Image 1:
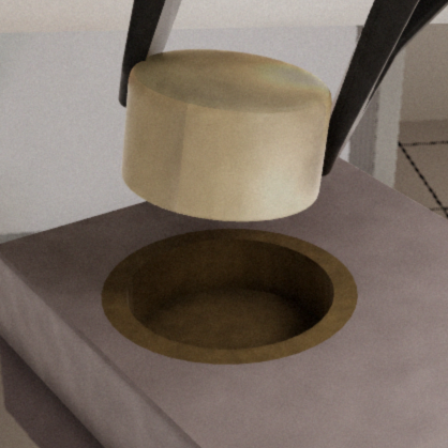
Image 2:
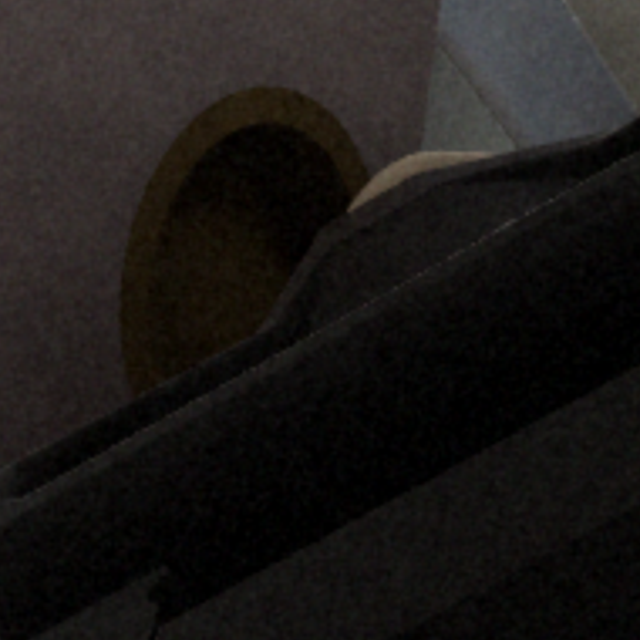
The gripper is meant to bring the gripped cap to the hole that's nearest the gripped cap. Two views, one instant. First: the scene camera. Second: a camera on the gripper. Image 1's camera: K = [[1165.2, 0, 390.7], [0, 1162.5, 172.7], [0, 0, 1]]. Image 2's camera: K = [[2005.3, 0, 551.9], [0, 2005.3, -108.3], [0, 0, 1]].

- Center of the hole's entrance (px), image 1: [231, 289]

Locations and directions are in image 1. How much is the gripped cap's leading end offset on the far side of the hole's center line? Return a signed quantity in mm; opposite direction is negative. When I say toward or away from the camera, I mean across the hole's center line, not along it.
-1
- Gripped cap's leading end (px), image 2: [426, 301]
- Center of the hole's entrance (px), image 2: [261, 282]
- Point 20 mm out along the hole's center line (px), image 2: [414, 299]
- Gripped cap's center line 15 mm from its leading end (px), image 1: [231, 88]
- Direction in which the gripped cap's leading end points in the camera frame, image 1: [-0.16, 0.92, 0.35]
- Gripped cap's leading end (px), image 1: [221, 181]

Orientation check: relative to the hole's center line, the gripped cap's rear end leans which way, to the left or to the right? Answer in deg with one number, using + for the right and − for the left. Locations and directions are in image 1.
6

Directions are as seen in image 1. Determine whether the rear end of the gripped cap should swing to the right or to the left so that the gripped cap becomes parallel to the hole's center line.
Left
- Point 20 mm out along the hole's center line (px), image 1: [231, 179]
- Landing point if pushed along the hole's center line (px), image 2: [272, 284]

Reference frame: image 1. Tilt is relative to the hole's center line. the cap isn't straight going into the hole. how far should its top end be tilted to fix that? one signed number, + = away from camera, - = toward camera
-4°

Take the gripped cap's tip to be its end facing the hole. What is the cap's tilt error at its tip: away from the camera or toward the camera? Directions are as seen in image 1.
The tip is off by 4° toward the camera.
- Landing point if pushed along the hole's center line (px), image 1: [221, 293]
